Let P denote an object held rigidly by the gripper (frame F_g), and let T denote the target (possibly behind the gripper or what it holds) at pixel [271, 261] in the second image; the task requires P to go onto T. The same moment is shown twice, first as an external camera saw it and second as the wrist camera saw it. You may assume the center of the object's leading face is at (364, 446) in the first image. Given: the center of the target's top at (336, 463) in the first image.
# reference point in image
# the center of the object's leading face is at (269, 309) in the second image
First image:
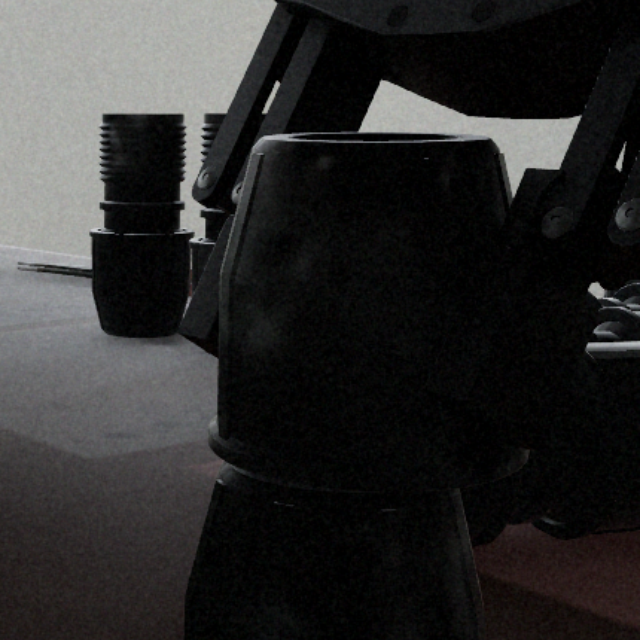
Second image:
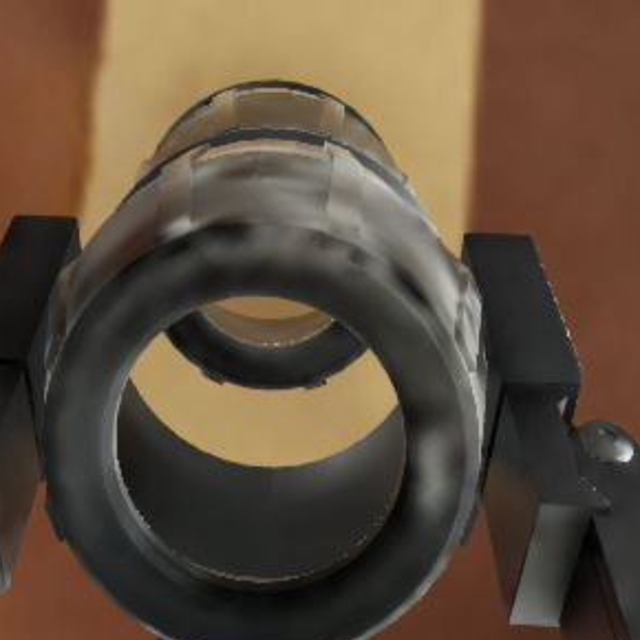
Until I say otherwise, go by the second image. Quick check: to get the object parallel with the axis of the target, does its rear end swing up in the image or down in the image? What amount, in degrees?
2° down
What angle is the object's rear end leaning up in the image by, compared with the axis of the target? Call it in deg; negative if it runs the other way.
2
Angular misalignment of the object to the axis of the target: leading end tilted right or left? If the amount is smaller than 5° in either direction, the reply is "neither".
neither
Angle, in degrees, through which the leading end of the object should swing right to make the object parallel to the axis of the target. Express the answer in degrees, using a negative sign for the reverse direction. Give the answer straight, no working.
-1
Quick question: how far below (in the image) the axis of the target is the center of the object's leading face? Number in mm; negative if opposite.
5.7
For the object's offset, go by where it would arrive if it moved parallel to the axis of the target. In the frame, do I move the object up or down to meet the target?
up
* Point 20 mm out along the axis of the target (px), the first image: (340, 329)
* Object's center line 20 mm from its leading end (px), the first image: (368, 314)
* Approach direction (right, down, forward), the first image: [0.00, 0.99, 0.15]
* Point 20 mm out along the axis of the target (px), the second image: (271, 300)
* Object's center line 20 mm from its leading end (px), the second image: (265, 353)
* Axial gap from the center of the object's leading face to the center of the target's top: 1.9 mm
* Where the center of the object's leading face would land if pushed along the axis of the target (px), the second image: (269, 305)
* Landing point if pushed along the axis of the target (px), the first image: (363, 458)
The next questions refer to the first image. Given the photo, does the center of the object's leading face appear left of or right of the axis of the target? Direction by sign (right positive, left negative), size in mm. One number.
3.9
